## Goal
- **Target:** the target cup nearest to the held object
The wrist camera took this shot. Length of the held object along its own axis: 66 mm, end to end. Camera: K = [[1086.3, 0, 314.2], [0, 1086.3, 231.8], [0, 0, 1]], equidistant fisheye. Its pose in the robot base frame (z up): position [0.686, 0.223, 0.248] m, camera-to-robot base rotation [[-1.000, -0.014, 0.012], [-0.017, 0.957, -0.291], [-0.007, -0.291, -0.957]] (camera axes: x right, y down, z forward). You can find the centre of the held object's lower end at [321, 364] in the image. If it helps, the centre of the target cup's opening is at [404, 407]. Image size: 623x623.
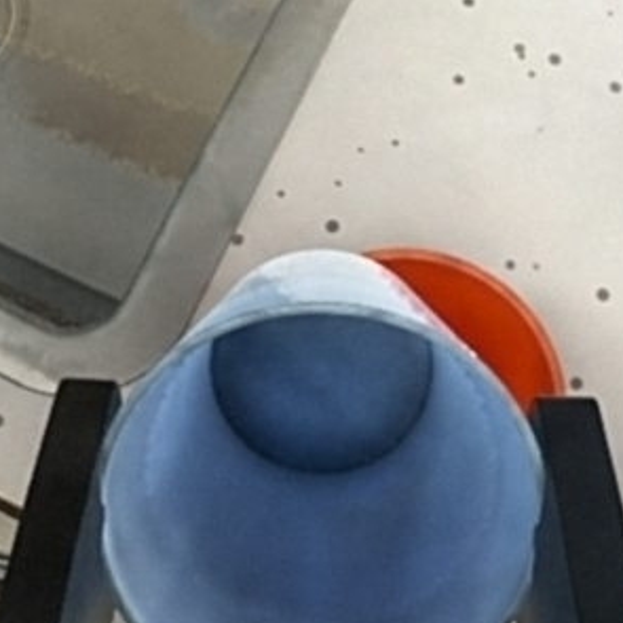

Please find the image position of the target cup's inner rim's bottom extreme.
[405, 563]
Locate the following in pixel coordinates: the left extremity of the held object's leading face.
[204, 364]
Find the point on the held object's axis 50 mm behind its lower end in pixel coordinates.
[320, 474]
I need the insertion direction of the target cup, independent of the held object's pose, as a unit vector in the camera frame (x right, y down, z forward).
[0.01, 0.29, 0.96]
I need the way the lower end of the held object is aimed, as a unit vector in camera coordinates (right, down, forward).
[0.01, -0.14, 0.99]
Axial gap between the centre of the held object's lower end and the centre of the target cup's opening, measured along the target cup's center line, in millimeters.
Unclear from nearly end-on: about 8 to 28 mm. A look from the side would help.
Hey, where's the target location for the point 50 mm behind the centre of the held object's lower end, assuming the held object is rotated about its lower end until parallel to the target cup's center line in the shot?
[320, 291]
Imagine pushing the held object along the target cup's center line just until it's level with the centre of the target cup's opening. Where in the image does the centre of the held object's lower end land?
[321, 378]
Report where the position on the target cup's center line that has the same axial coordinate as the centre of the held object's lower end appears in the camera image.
[410, 396]
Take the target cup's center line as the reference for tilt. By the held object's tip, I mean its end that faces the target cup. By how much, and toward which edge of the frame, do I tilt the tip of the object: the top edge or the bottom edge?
25° toward the bottom edge
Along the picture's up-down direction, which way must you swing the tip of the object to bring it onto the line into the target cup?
Downward
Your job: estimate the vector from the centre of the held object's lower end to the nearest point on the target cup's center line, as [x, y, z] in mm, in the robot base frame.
[-14.5, 5.0, 0.0]
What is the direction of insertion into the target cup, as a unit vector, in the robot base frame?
[0.00, 0.00, -1.00]
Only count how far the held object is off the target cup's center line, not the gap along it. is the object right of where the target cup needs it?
no
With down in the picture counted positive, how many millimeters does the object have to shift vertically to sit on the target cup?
5.3 mm
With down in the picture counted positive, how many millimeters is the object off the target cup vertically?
-5.3 mm
